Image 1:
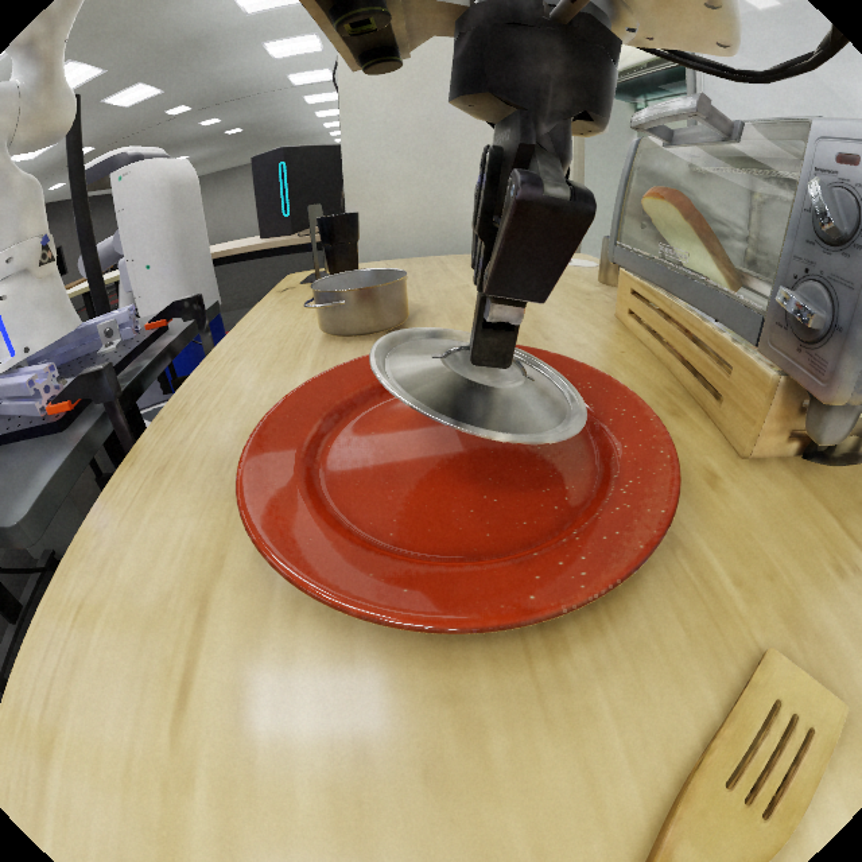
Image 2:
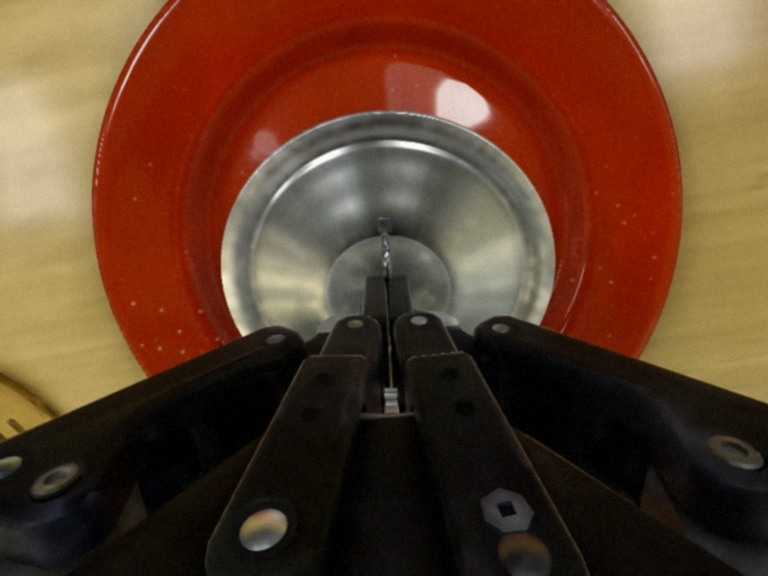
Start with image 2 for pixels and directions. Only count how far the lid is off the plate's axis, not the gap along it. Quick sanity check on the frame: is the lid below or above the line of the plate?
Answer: Below
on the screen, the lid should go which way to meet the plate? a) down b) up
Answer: b
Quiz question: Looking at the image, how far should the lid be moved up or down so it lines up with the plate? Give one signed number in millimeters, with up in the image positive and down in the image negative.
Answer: +13.1 mm
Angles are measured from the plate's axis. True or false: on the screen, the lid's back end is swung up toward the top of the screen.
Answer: False
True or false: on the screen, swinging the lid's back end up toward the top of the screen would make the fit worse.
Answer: False
